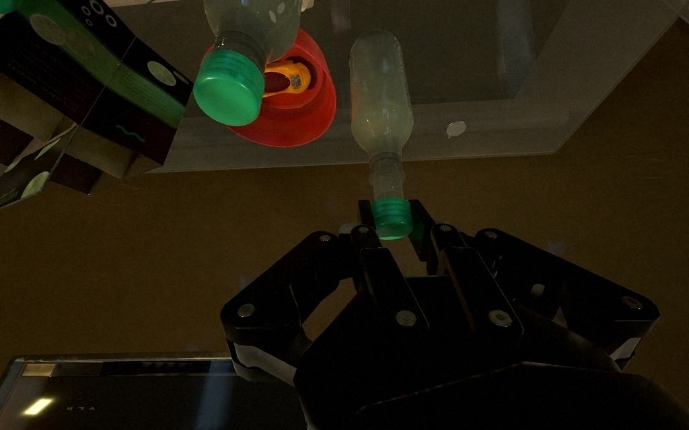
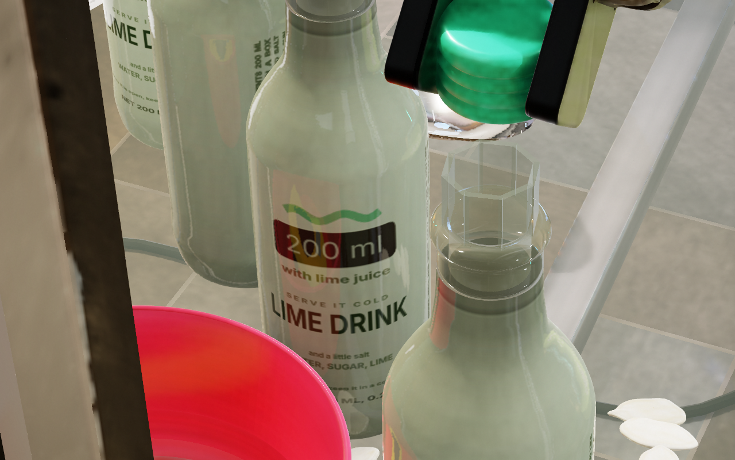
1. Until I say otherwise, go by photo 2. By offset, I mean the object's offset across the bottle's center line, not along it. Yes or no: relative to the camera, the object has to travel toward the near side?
Yes
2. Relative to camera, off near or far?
Far
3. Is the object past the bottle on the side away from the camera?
Yes
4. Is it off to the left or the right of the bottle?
right
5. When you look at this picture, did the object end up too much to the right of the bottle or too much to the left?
right
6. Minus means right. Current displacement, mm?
-1.6 mm
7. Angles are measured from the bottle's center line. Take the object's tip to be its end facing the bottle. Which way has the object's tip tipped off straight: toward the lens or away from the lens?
Away from the lens, by 2°.
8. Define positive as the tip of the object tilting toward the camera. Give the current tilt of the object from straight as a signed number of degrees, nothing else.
-2
